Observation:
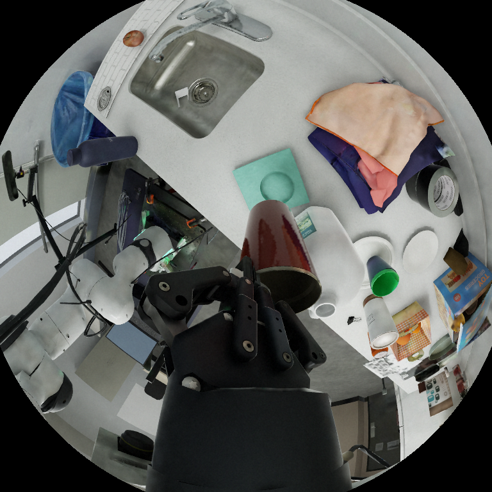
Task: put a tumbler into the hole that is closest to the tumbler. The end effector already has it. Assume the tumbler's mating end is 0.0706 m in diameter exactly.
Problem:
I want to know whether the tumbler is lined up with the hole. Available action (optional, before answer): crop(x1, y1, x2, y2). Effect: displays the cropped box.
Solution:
crop(200, 160, 380, 340)
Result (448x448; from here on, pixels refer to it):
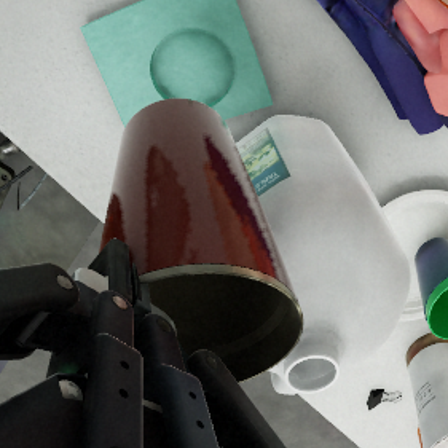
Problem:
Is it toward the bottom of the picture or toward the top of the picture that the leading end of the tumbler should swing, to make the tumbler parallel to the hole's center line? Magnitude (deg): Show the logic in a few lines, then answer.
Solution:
Leading end at (175, 146)
50 mm back along its center line: (181, 197)
If it were straight, that would be at (164, 178)
The difference has a component of 18.5 px toward the bottom of the picture
At about 1.72 px/mm, that's 18.5 / 1.72 = 10.8 mm
Its back end leans asin(10.8 / 50) = 12° that way, so its leading end points toward the top of the picture
So: down, 12°
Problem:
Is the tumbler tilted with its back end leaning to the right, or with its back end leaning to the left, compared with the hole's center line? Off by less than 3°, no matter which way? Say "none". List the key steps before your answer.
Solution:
Leading end at (175, 146)
50 mm back along its center line: (181, 197)
If it were straight, that would be at (164, 178)
The difference has a component of 18.1 px to the right
At about 1.89 px/mm, that's 18.1 / 1.89 = 9.6 mm
Its back end leans asin(9.6 / 50) = 11° that way, so its leading end points to the left
So: right
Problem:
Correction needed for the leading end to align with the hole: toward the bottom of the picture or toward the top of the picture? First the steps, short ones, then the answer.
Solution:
Leading end at (175, 146), hole at (191, 69)
Gap along the axis ≈ 142.5 mm
Pushed straight in, it lands at (194, 93)
Its miss has a component of 22.9 px toward the bottom of the picture
Scale that way ≈ 1.07 px/mm
Offset = 22.9 / 1.07 = 21.4 mm
So: up
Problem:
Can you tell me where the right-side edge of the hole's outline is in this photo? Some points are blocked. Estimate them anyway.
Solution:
(234, 73)
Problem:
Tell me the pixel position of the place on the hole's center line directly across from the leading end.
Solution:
(172, 112)
